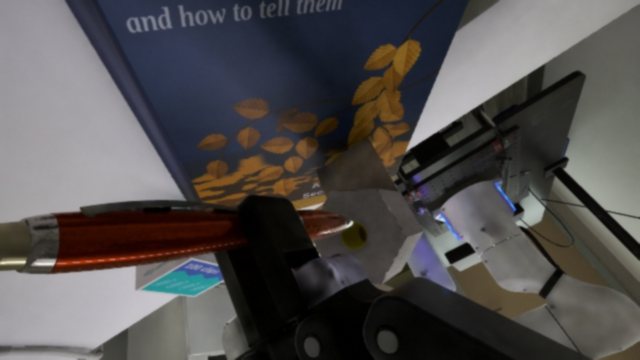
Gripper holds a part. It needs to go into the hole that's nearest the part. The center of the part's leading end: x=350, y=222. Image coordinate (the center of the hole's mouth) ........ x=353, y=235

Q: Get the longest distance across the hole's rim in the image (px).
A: 26

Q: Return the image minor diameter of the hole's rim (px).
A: 23

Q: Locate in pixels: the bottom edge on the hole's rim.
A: x=356, y=248

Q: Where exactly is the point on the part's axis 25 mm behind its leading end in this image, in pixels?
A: x=327, y=223

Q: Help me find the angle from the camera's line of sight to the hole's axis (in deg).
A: 25

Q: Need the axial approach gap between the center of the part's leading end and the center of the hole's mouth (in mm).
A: 14.6

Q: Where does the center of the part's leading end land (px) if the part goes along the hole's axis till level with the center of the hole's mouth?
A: x=360, y=220

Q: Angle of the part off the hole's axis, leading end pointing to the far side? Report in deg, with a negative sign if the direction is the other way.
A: -1

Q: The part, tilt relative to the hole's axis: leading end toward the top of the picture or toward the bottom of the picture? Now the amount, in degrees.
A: 1 degree down

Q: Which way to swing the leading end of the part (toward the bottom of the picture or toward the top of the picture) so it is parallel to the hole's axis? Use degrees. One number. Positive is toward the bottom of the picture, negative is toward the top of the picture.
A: -1

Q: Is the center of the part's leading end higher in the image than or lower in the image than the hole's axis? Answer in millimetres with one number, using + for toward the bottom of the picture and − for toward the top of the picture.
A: -7.6

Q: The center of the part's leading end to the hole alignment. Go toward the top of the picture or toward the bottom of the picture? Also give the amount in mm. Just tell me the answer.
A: 7.6 mm down

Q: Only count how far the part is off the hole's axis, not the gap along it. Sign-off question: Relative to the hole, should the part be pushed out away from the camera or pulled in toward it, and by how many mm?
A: Out away from the camera, 6.2 mm

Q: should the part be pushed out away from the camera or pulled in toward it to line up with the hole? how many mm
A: pushed out away from the camera, 6.2 mm
